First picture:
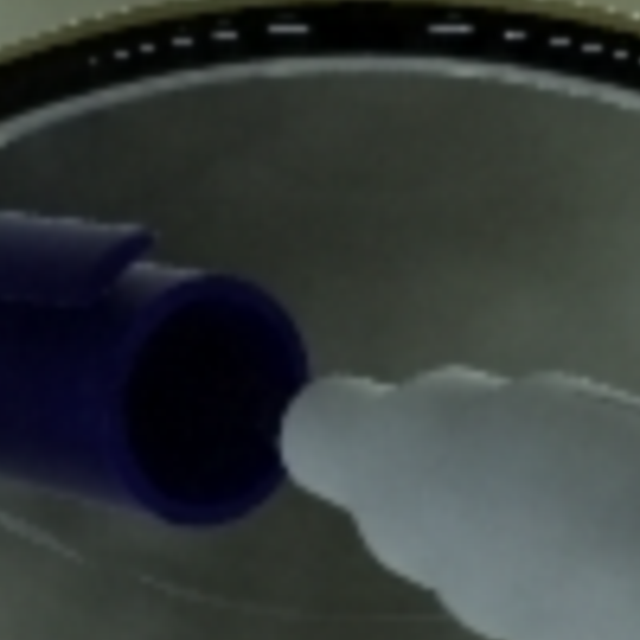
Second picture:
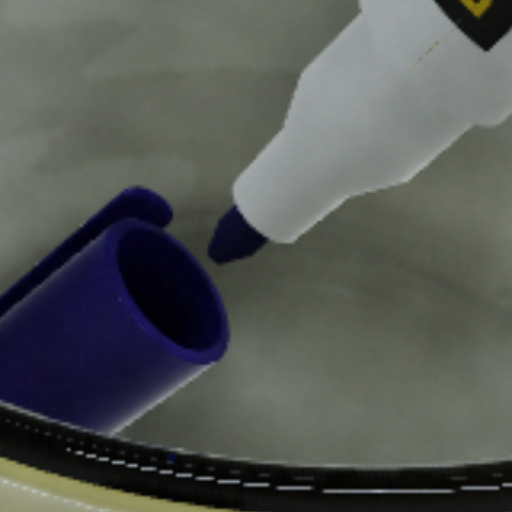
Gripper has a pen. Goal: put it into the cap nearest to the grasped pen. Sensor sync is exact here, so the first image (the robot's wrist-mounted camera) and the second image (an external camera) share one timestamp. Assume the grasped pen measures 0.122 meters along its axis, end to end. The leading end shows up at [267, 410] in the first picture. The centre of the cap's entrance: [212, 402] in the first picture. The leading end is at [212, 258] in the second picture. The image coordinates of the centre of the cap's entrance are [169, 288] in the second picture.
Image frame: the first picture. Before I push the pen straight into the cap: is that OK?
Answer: No. Tilt the pen's tail end 5° toward the top of the picture and 4° away from the viewer, pivoting on its leading end. Then guide it straight in.
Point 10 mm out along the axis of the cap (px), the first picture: [309, 420]
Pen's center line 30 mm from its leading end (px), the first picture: [550, 513]
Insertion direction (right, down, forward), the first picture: [-0.60, -0.09, 0.80]
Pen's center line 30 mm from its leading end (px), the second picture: [446, 40]
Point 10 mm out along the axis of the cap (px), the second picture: [247, 229]
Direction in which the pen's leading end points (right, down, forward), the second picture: [-0.53, 0.63, 0.57]
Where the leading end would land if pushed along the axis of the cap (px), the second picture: [171, 290]
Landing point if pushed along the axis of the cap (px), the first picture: [215, 400]
